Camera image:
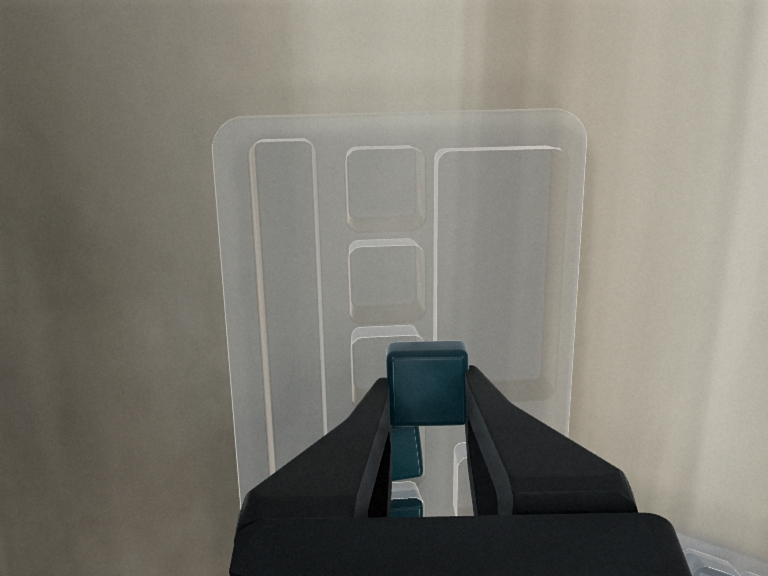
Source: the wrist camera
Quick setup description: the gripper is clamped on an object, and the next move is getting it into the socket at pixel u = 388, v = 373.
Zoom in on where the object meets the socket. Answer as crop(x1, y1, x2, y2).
crop(280, 160, 580, 460)
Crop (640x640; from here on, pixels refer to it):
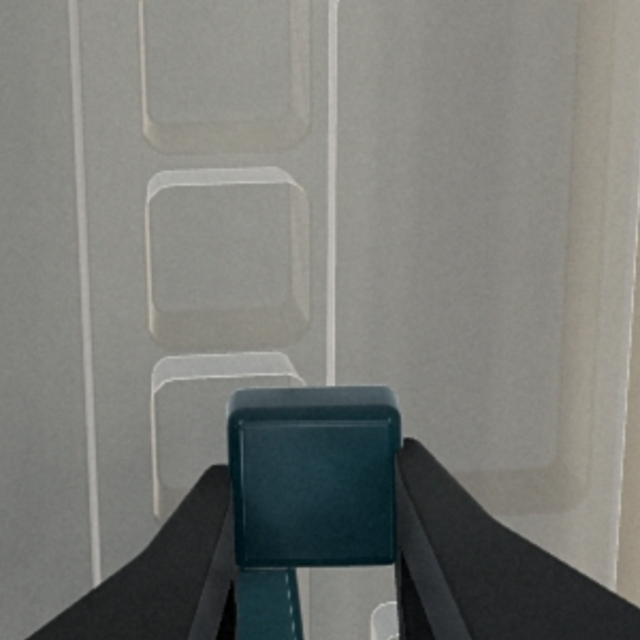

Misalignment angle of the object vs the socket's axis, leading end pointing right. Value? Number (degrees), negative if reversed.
+6

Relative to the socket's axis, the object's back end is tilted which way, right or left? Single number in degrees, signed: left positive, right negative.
+6

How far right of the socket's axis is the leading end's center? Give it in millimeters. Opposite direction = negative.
+9.9

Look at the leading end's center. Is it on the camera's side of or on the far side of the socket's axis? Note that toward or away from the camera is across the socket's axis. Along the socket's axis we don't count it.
Camera's side

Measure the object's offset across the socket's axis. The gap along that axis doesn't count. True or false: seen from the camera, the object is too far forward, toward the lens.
True

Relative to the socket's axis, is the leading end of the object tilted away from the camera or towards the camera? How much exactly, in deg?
3 degrees away

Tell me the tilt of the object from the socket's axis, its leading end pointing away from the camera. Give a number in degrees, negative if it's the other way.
+3

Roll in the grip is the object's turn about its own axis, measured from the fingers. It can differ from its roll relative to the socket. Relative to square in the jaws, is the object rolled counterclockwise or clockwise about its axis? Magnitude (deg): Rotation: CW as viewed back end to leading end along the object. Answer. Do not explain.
1 degree clockwise
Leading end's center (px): (313, 460)
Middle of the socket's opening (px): (231, 454)
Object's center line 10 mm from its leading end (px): (316, 494)
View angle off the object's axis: 23 degrees
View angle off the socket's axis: 25 degrees
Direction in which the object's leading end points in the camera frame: [0.02, -0.29, 0.96]
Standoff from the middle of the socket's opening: 30.2 mm
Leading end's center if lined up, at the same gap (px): (256, 553)
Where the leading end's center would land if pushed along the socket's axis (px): (280, 371)
